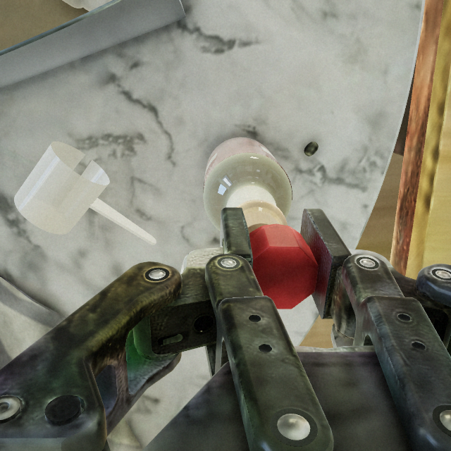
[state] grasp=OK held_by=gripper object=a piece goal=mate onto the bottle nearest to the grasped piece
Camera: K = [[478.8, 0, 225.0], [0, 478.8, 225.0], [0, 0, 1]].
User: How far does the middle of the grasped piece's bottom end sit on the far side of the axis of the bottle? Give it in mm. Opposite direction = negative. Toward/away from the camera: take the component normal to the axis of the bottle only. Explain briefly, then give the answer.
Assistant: Leading end at (272, 255), bottle at (260, 245)
Gap along the axis ≈ 21.9 mm
Pushed straight on, it lands at (266, 236)
Its miss has a component of 7.0 px toward the camera
Scale that way ≈ 2.49 px/mm
Offset = 7.0 / 2.49 = 2.8 mm
Answer: -2.8
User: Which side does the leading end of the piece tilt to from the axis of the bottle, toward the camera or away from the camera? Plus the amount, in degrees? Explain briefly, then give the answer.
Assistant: If it were straight, the piece would be seen about 20° from end-on
It's seen about 32° from end-on
Its rear end leans 32 - 20 = 12° away from the camera, so its leading end points toward the camera
Answer: 12 deg toward
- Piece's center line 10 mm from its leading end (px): (278, 271)
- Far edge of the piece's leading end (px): (281, 283)
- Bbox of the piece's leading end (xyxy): [237, 223, 307, 285]
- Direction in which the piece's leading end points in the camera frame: [-0.07, -0.45, 0.89]
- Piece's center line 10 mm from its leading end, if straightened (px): (276, 265)
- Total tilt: 12 deg
